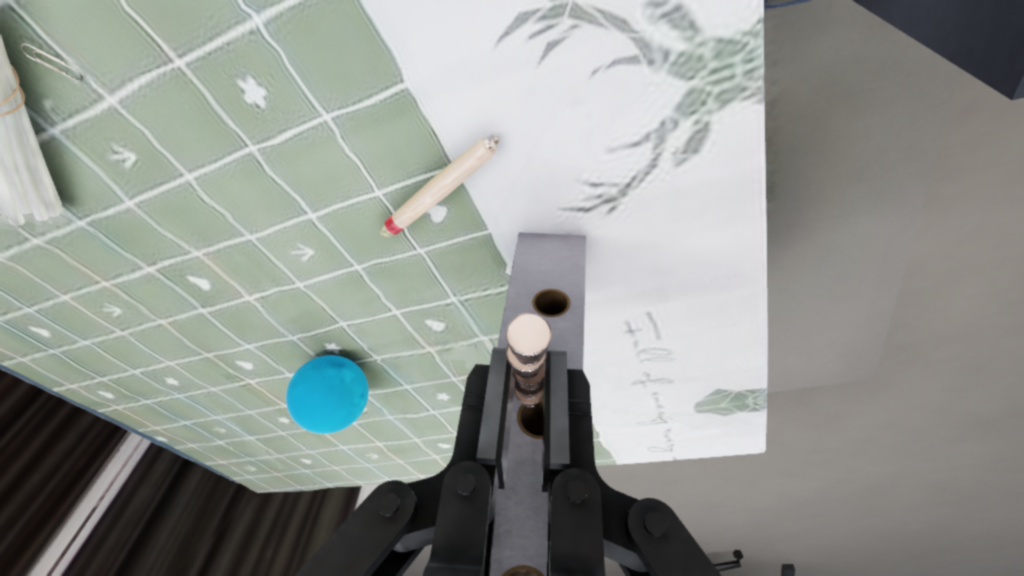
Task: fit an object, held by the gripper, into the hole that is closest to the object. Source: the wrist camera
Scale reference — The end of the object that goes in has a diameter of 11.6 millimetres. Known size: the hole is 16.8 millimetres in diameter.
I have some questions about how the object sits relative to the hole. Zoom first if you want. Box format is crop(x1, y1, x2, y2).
crop(450, 300, 600, 450)
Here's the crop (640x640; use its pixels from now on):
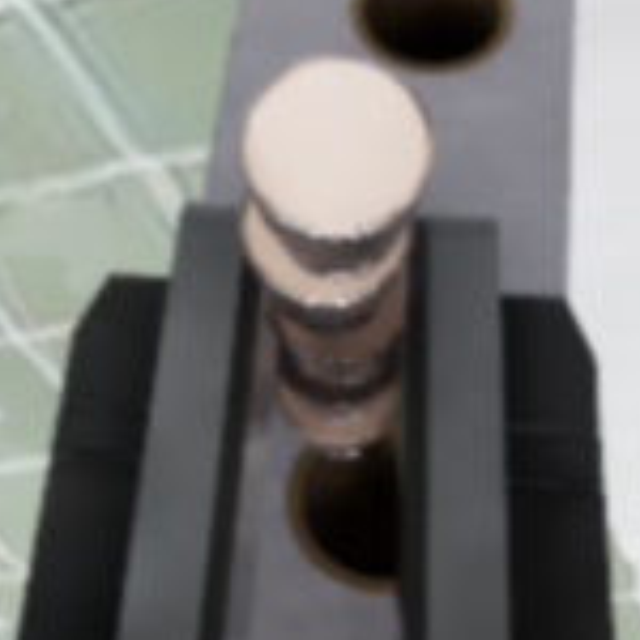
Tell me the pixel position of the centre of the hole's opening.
(386, 498)
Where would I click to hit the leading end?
(341, 416)
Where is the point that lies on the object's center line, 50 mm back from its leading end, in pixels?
(335, 275)
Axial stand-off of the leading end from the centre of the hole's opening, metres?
0.0086 m
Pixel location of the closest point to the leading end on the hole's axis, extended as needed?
(386, 454)
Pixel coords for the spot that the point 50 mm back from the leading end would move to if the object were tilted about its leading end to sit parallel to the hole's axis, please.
(331, 86)
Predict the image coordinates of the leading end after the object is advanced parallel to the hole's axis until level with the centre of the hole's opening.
(342, 461)
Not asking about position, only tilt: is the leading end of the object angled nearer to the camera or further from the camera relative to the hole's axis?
Further
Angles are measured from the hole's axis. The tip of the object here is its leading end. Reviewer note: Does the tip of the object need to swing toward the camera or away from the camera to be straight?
The tip needs to swing 18° toward the camera.
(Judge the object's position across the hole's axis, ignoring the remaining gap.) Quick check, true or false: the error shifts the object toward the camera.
False
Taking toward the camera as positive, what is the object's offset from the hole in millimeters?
-4.0 mm
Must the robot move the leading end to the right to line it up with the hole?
Yes
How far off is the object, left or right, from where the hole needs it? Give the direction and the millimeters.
4.3 mm left
